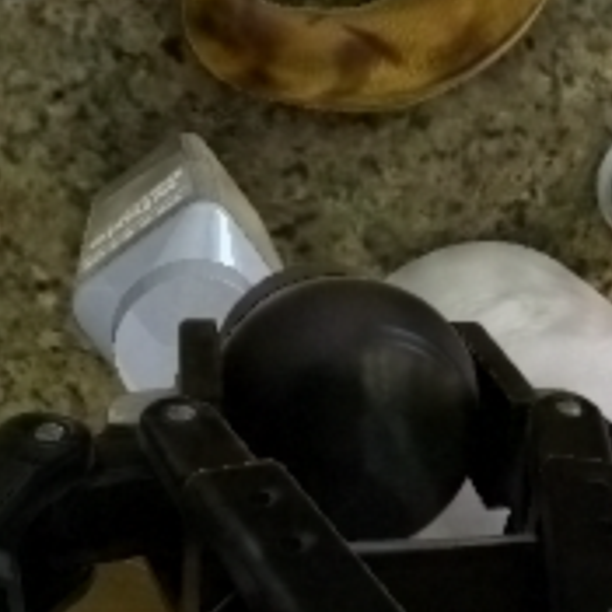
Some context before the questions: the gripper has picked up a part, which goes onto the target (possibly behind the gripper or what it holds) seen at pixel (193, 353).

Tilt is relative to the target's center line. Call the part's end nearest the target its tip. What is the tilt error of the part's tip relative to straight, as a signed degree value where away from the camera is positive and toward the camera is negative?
+6.3°
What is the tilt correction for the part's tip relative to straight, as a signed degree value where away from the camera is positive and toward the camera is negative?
-6.3°
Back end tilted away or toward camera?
toward
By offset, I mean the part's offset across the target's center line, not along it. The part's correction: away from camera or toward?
Away from the camera.
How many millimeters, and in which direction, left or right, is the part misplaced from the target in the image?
27 mm, right
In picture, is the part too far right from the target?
Yes
